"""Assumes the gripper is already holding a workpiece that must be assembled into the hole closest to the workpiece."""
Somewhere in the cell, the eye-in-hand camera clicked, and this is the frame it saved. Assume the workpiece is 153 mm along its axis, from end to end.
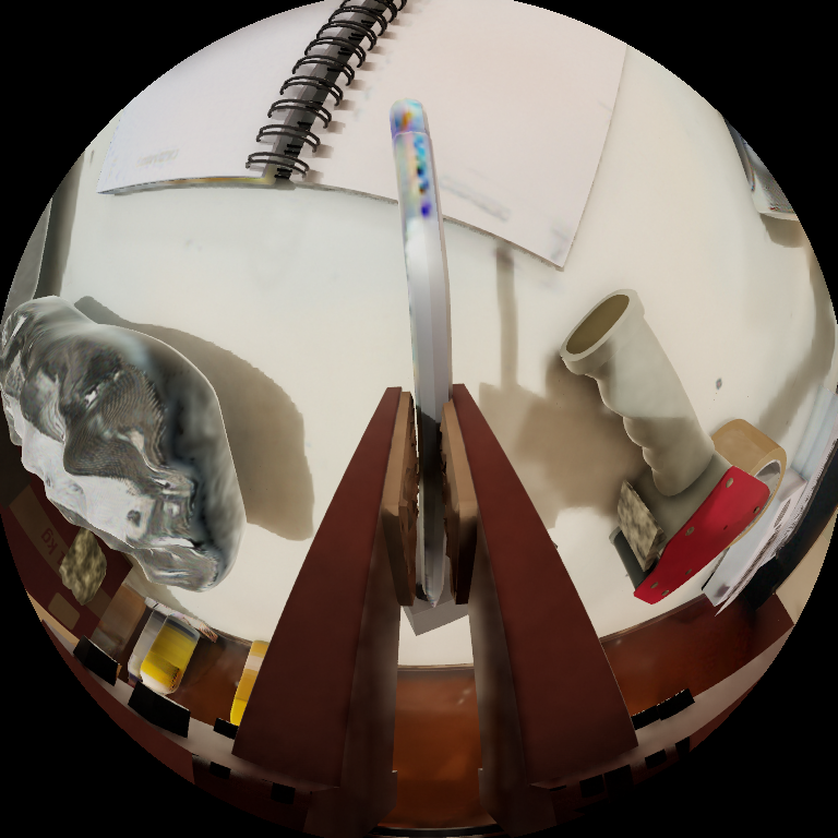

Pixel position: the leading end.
[433, 605]

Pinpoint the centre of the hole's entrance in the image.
[427, 589]

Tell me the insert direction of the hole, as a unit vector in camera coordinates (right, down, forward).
[0.06, 0.89, 0.45]

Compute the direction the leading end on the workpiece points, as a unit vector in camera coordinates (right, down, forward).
[0.05, 0.90, 0.44]

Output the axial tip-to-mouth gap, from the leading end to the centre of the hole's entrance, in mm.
1.0 mm

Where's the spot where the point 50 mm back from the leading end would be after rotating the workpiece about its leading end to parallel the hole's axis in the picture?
[429, 524]

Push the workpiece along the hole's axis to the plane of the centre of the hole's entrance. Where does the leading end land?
[433, 606]

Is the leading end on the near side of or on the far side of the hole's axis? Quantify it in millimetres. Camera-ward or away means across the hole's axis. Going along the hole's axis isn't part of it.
Near side, 8.8 mm

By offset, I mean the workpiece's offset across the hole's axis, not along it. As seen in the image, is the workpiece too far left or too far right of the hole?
Too far right

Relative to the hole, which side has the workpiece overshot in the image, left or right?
Right

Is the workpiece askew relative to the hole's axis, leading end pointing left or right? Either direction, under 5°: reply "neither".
neither

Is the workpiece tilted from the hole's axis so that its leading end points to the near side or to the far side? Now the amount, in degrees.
Near side, 0.4°

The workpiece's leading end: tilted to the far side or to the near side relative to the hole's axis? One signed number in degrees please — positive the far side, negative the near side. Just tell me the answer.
-0.4
